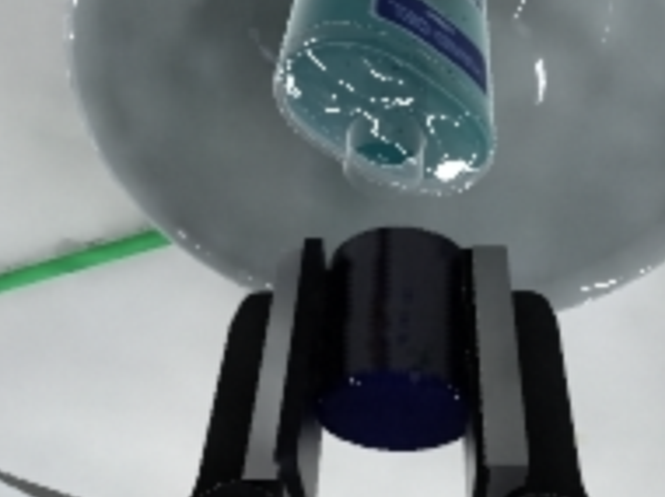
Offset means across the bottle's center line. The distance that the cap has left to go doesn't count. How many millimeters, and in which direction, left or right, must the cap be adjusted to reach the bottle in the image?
5 mm, left
